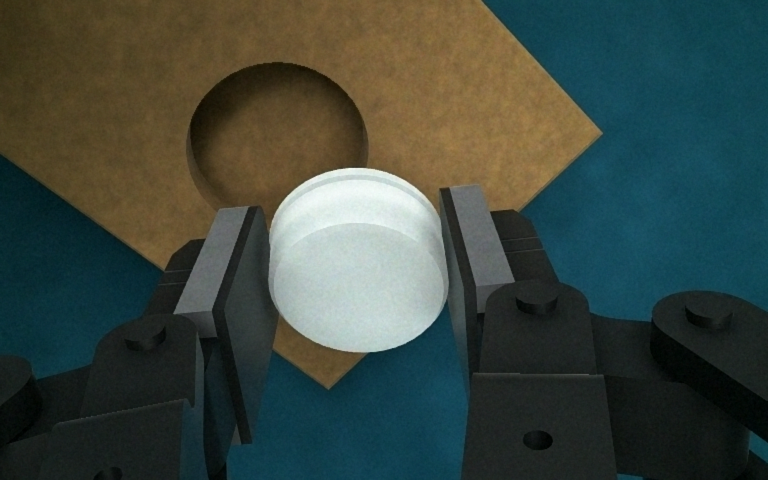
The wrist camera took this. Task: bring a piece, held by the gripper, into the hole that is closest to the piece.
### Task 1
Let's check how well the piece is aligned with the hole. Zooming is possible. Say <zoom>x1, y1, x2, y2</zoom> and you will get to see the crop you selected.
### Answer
<zoom>160, 0, 620, 460</zoom>
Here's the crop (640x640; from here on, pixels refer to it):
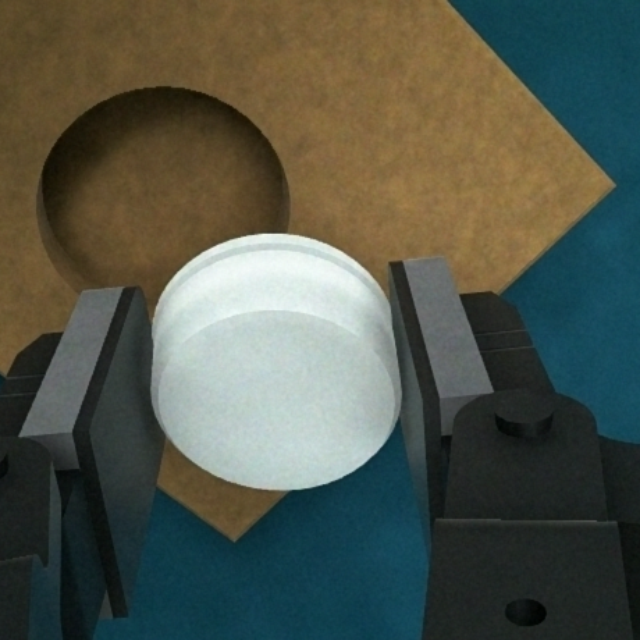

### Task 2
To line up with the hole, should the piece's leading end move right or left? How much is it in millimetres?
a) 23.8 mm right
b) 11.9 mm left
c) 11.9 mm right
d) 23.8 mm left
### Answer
b

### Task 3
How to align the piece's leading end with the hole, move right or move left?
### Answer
left

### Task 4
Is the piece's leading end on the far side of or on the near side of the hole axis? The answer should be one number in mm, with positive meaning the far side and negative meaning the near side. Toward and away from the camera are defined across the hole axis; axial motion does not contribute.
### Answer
10.5

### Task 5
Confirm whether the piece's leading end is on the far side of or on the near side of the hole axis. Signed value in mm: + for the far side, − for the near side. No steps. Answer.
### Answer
10.5

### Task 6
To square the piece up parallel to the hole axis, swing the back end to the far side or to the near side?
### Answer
near side

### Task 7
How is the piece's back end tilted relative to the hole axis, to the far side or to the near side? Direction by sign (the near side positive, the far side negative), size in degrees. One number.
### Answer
-9

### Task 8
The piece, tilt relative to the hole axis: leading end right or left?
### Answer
right

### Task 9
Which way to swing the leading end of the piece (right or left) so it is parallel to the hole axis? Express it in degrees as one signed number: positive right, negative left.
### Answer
-7

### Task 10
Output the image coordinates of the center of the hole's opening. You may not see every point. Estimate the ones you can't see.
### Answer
(165, 212)

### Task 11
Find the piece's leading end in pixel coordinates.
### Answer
(273, 333)

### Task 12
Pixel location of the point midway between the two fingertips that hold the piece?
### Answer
(272, 366)

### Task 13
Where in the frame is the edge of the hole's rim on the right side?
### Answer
(289, 193)

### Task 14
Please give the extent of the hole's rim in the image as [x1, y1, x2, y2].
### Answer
[36, 86, 290, 325]

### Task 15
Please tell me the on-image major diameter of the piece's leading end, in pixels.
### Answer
240 px

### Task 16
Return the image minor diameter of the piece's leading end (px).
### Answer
197 px

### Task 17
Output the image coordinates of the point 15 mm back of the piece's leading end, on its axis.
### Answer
(274, 406)

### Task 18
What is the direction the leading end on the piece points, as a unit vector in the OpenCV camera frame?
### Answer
[-0.03, -0.57, 0.82]

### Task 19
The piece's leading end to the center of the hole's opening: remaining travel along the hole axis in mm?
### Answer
22.9 mm

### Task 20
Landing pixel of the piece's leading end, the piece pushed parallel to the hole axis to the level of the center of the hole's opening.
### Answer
(257, 267)

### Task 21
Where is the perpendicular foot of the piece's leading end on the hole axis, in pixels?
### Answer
(168, 272)
